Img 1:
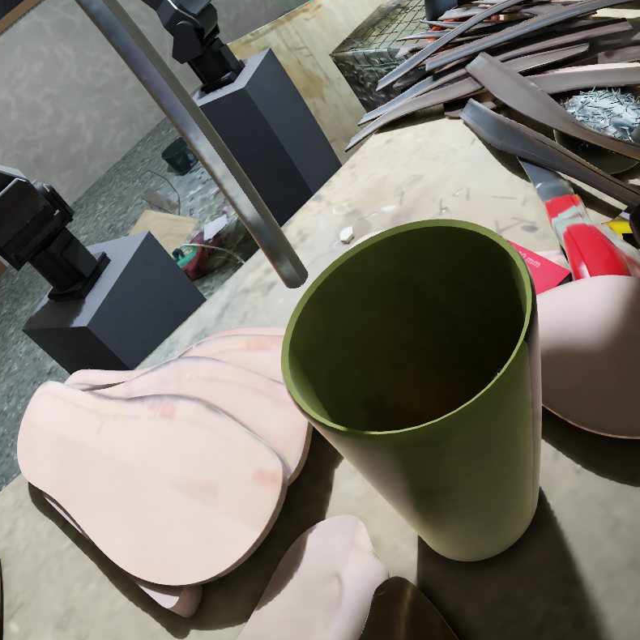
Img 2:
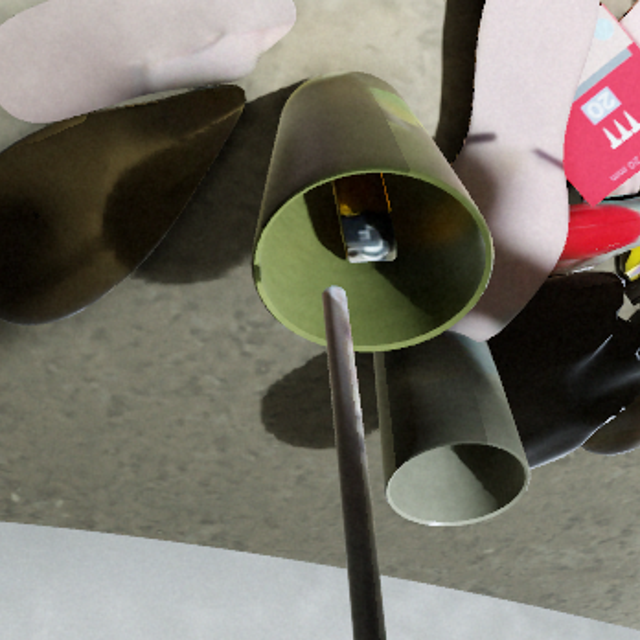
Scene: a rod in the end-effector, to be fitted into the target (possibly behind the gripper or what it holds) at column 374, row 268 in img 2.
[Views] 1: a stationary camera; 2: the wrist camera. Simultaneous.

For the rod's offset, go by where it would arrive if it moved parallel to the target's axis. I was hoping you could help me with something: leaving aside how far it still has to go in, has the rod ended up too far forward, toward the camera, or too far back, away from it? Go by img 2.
forward
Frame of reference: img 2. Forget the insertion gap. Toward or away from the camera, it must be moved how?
Away from the camera
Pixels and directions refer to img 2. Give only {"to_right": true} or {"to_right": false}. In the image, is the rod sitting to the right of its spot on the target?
{"to_right": false}
